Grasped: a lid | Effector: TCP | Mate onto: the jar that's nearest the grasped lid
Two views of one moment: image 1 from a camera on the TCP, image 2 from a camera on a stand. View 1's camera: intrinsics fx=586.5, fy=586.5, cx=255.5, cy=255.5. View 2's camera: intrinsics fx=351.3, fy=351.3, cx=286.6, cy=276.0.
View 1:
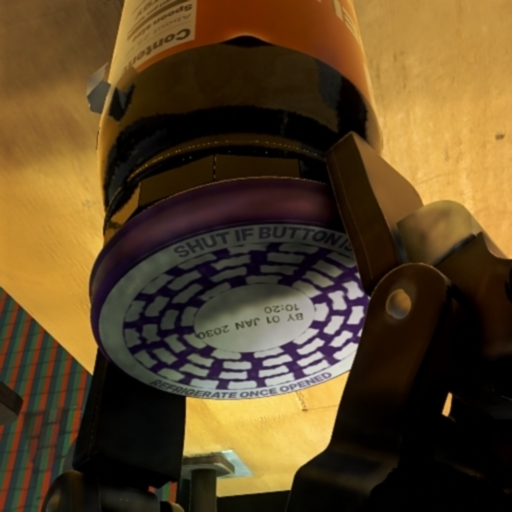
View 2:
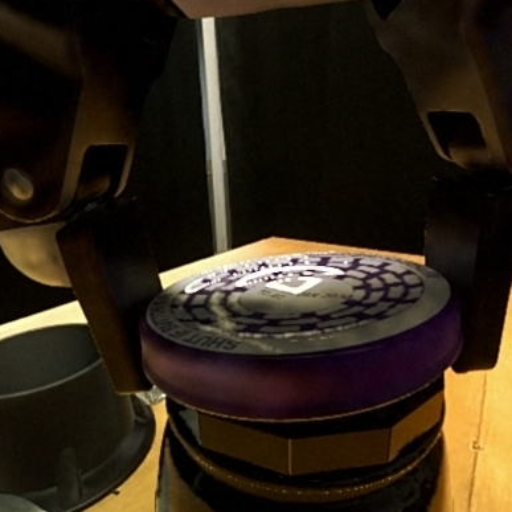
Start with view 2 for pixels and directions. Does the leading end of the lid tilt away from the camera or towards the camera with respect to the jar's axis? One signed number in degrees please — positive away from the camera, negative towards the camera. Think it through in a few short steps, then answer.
Leading end at (298, 323)
10 mm back along its center line: (295, 281)
If it were straight, that would be at (299, 281)
The difference has a component of 0.6 px away from the camera
At about 1.51 px/mm, that's 0.6 / 1.51 = 0.4 mm
Its back end leans asin(0.4 / 10) = 2° that way, so its leading end points towards the camera
Answer: -2
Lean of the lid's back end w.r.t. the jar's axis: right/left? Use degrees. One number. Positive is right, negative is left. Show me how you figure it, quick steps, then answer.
Leading end at (298, 323)
10 mm back along its center line: (295, 281)
If it were straight, that would be at (299, 281)
The difference has a component of 4.0 px left
At about 4.57 px/mm, that's 4.0 / 4.57 = 0.9 mm
Its back end leans asin(0.9 / 10) = 5° that way, so its leading end points right
Answer: -5
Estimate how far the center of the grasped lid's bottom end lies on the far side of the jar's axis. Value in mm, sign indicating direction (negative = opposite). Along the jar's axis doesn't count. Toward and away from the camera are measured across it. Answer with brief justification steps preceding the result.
View 2: leading end at (298, 323), jar at (304, 338)
View 1: leading end at (250, 291), jar at (242, 279)
Let g be the gap along the axis, d the offset away from view 2's camera, and s the offset to the right in view 2
s ≈ -1.3 mm
In view 2 it looks 3.5 mm out along the axis: 0.88 g + 0.48 d = 3.5
In view 1 it looks 1.7 mm across the axis (right is positive): 0.69 d - 0.72 s = 1.7
Solving: g = 3.4 mm, d = 1.1 mm
Answer: 1.1
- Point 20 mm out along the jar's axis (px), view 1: (243, 362)
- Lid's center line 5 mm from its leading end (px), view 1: (253, 311)
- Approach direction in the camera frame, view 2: [0.00, 0.95, 0.32]
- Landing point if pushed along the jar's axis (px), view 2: (298, 336)
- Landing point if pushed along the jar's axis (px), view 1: (250, 279)
